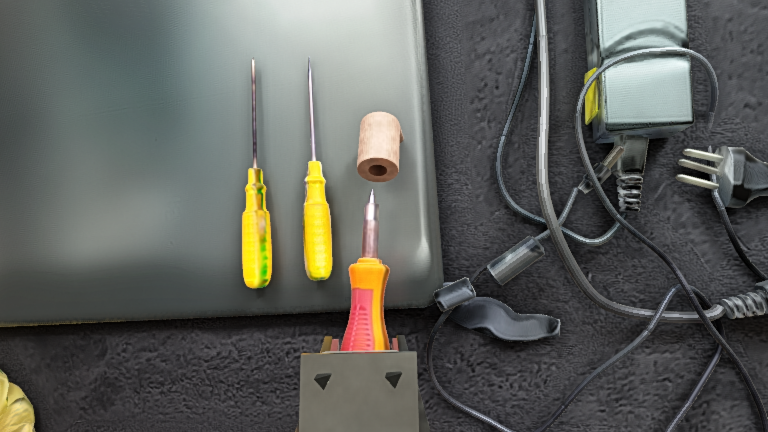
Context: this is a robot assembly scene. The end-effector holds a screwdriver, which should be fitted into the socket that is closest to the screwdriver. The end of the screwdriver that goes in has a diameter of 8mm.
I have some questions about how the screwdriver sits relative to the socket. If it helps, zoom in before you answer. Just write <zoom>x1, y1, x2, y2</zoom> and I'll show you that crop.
<zoom>320, 140, 430, 250</zoom>
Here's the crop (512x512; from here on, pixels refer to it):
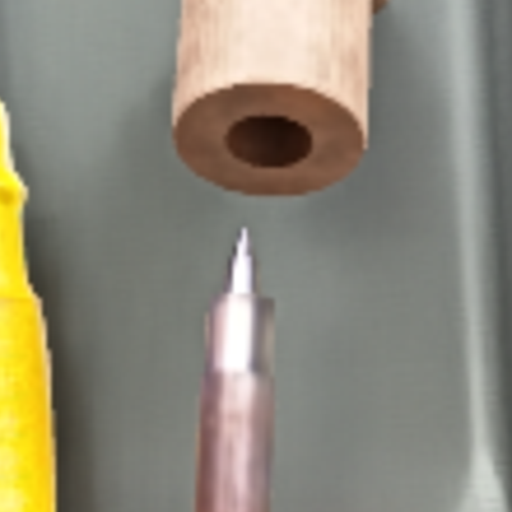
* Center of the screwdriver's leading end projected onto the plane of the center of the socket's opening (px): [248, 170]
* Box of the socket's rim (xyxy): [224, 114, 313, 168]
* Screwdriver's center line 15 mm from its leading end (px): [239, 366]
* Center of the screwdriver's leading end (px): [244, 229]
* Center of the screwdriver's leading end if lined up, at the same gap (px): [266, 201]
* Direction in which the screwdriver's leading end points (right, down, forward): [0.03, -0.98, 0.21]
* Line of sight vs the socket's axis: 53 degrees
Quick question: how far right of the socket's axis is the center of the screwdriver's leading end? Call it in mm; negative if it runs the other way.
-2
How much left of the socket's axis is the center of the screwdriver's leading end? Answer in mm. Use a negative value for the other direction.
2
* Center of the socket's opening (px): [269, 141]
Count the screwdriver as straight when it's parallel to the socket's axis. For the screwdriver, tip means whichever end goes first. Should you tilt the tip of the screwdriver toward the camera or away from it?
away
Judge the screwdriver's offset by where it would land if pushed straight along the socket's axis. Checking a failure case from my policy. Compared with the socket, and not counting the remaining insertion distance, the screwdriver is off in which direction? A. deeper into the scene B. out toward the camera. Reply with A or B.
A
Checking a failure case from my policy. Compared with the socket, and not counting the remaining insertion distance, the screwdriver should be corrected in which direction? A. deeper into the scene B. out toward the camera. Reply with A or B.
B
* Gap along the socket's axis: 8 mm
